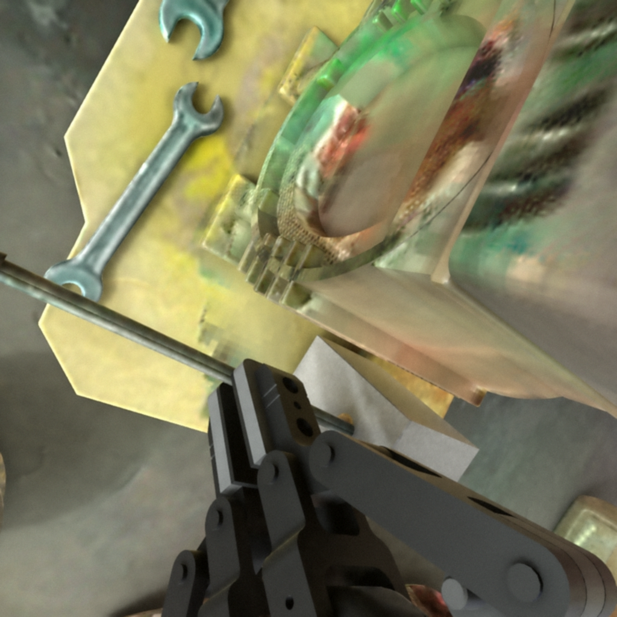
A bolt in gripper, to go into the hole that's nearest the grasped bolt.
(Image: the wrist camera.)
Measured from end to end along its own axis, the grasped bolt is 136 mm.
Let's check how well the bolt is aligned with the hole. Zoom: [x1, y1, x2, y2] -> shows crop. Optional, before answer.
[310, 390, 410, 490]
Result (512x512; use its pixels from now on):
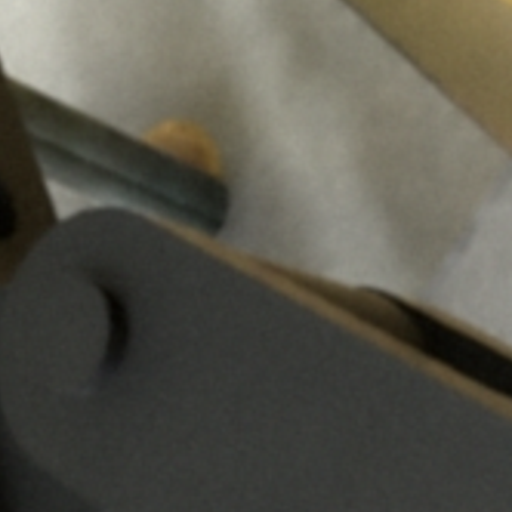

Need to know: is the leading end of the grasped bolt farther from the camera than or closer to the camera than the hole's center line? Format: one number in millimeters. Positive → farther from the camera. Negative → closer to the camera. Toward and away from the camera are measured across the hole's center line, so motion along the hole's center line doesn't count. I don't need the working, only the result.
-4.8

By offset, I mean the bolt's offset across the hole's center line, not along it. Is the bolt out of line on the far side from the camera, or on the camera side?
On the camera side, 4.8 mm.

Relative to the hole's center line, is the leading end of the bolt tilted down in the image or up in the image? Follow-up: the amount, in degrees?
Down, 4 deg

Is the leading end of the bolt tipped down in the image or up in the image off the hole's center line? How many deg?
Down, 4 deg
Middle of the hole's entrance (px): (165, 196)
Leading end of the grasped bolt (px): (202, 210)
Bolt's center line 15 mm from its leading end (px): (69, 148)
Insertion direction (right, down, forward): [0.74, 0.39, 0.54]

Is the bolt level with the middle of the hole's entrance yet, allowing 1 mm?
Yes
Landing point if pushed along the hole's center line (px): (204, 211)
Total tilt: 4 deg
